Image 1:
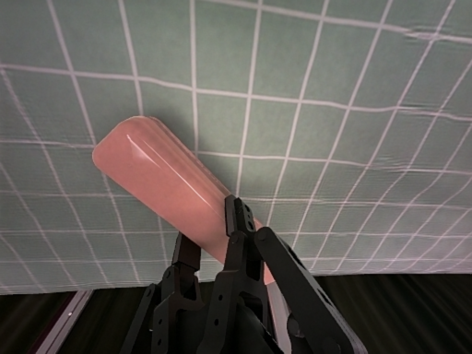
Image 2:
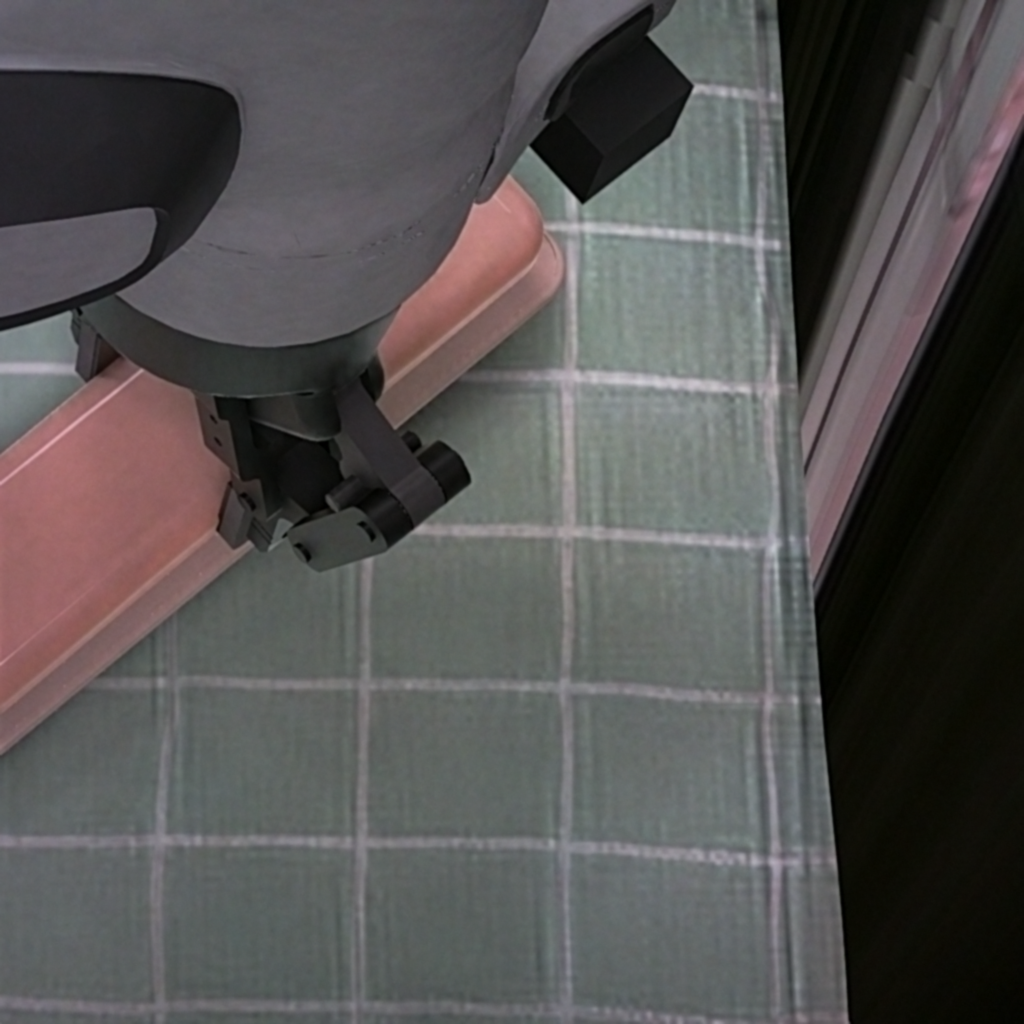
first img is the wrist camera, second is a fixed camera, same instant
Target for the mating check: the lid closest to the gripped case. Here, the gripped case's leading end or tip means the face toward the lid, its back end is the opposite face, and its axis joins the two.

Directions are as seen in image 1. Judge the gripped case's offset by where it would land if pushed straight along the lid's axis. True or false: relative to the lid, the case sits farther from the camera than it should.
False
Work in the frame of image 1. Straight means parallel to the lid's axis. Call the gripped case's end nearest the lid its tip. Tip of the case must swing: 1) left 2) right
1
